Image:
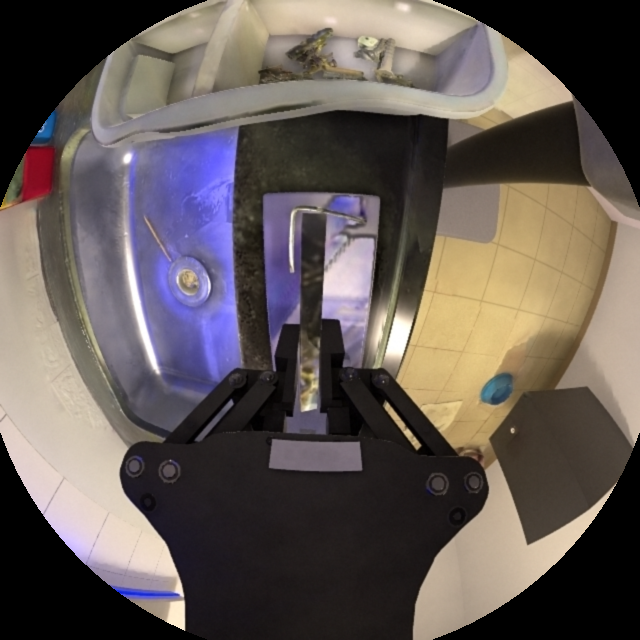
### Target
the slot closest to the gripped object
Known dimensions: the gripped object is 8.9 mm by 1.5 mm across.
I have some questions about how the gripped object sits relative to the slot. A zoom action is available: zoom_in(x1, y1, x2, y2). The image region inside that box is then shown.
zoom_in(240, 370, 350, 480)
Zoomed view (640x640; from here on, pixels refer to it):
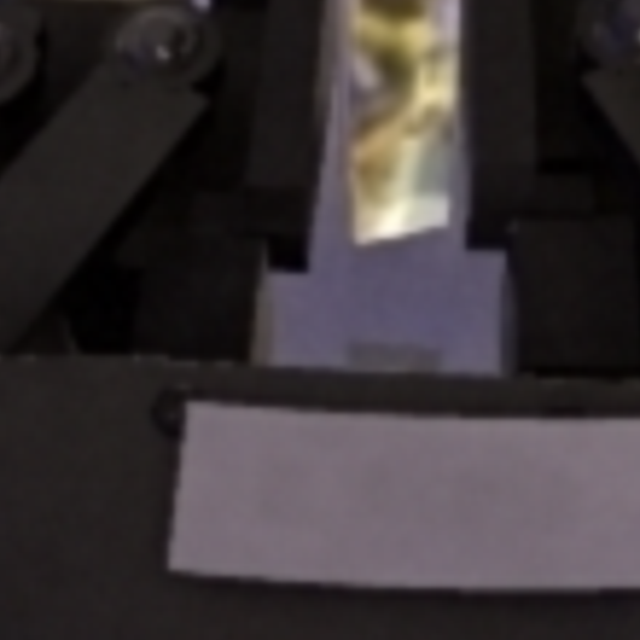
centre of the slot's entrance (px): (393, 356)
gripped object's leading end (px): (400, 230)
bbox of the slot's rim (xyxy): [341, 339, 445, 372]
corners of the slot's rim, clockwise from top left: (346, 339), (445, 348), (441, 372), (341, 363)
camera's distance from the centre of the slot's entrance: 15.1 cm
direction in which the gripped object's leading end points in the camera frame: [-0.04, 0.89, 0.46]
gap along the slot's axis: 2.82 cm
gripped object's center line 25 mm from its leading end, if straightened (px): (391, 21)
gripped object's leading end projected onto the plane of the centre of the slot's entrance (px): (408, 401)
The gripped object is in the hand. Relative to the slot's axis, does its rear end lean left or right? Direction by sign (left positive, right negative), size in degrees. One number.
-2
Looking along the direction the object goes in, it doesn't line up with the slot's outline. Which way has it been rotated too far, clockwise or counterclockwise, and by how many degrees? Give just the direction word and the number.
counterclockwise 25
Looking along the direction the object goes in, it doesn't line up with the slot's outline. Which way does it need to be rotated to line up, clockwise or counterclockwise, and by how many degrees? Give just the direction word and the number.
clockwise 25
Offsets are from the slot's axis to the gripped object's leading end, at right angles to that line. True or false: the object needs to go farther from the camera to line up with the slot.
True
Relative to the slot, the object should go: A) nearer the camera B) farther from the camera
B
